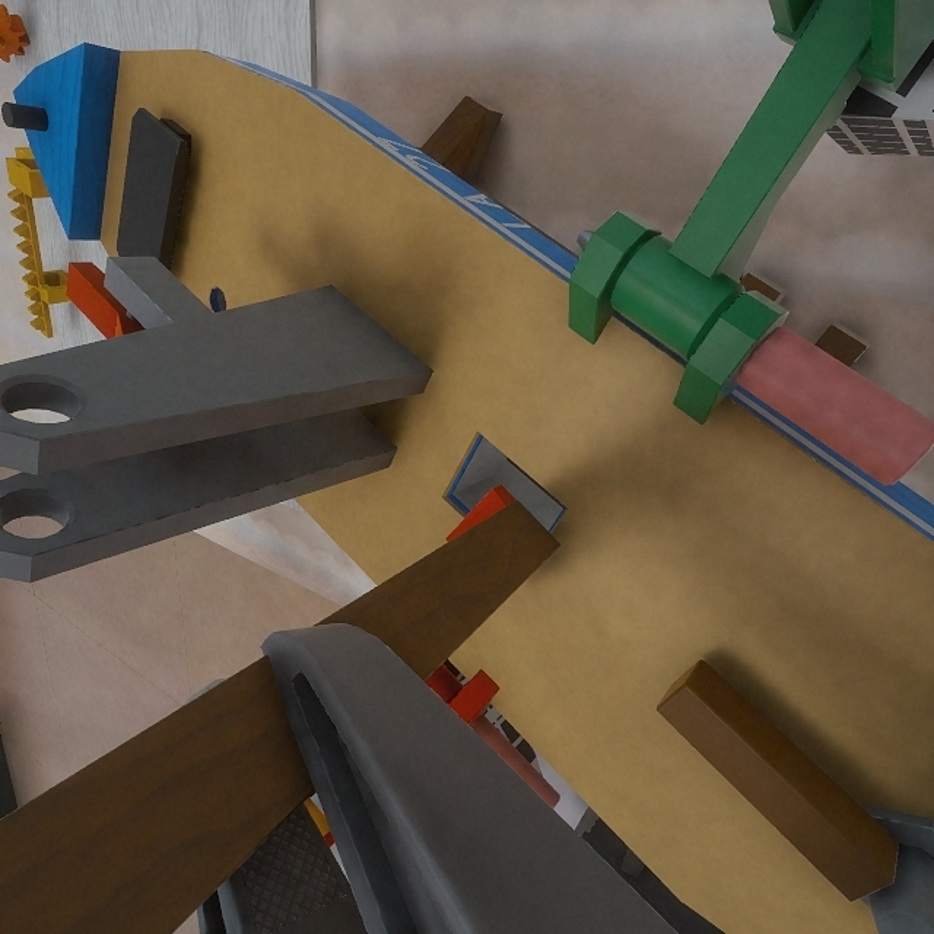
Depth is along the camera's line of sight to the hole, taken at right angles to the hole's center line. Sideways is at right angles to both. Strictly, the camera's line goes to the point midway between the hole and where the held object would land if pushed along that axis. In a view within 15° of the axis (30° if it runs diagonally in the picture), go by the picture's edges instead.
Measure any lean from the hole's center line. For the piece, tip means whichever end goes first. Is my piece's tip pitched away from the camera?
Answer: Yes.
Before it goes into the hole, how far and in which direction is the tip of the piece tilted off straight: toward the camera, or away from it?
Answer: 15° away from the camera
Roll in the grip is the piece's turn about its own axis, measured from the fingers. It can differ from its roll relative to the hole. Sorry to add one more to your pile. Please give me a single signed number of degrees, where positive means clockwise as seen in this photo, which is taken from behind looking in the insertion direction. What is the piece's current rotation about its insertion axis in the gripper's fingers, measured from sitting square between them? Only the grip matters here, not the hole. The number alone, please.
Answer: 7
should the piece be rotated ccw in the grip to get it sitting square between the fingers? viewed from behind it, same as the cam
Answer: yes
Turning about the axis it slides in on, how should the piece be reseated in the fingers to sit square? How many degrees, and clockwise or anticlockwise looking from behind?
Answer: 7 degrees anticlockwise
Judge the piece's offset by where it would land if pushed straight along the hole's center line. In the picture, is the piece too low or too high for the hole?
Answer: It's too low in the picture.
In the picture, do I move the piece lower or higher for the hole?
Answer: Move it higher in the picture.
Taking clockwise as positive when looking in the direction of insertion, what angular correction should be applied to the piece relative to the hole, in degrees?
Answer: -8°
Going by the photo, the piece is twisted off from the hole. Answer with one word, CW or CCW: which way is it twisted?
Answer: CW
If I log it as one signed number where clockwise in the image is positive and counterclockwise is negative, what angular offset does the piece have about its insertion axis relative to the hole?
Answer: 8°
